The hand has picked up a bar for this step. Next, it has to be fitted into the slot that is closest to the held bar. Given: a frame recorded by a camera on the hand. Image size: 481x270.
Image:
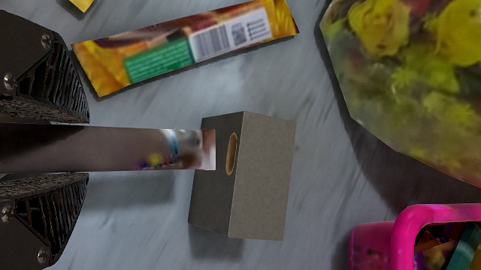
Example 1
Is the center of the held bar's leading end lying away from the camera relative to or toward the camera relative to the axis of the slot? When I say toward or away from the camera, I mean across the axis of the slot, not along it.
toward
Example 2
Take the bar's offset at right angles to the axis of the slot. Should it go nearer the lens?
No
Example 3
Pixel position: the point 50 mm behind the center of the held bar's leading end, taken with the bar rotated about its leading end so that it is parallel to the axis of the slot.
[124, 134]
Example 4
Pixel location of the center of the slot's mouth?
[231, 153]
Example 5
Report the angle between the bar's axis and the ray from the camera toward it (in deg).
55°
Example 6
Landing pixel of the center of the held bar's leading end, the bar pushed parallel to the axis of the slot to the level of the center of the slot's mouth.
[243, 154]
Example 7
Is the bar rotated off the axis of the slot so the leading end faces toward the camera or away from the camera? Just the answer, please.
away
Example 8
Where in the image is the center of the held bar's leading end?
[215, 149]
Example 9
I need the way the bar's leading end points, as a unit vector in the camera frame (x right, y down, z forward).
[0.78, 0.03, 0.62]
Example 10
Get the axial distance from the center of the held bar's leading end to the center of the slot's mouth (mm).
17.6 mm
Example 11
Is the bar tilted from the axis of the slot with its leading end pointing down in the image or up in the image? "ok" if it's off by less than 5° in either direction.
up
